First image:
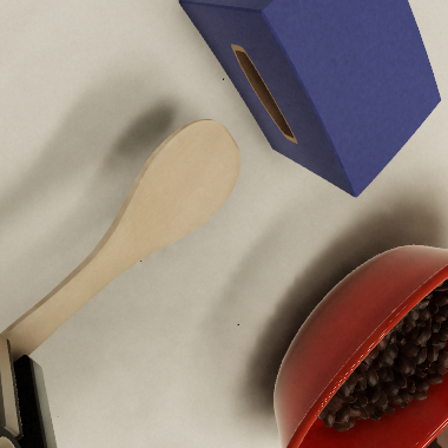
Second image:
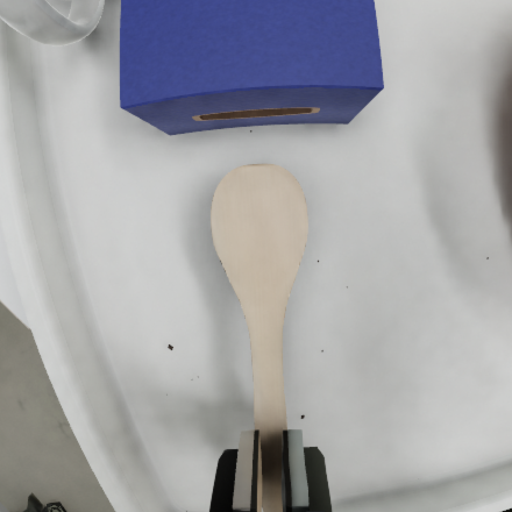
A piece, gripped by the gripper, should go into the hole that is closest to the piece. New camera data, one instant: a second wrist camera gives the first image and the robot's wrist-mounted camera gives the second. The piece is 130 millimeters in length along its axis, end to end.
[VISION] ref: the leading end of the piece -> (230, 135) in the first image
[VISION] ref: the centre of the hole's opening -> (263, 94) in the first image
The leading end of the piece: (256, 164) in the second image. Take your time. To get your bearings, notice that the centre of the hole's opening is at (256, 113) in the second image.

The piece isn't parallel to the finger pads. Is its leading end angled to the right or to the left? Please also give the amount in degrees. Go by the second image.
Left, 1°
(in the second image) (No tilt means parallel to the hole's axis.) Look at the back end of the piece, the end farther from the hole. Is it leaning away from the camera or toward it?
Toward it
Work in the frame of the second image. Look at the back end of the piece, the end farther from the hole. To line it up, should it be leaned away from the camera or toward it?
Away
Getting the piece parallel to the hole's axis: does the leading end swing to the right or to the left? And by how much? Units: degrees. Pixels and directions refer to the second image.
0°
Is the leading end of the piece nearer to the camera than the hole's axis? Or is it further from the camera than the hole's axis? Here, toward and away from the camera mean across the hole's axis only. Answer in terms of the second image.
Nearer
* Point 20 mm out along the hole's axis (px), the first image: (218, 137)
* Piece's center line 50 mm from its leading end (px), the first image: (111, 257)
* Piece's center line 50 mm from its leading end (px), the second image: (265, 322)
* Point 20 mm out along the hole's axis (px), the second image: (259, 172)
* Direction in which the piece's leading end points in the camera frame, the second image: [-0.05, -0.96, -0.27]
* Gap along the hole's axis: 17.7 mm
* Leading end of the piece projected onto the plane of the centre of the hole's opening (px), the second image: (253, 110)
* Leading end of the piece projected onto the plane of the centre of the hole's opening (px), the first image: (271, 96)
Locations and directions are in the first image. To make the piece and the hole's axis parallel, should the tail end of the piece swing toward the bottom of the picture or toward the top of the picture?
Up
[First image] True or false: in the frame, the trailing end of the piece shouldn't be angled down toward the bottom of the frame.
True
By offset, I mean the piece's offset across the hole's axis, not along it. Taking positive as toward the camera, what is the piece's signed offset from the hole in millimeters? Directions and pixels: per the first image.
+4.2 mm
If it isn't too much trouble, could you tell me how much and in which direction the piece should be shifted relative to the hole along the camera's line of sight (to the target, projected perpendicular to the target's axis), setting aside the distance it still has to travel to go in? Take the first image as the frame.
4.2 mm away from the camera
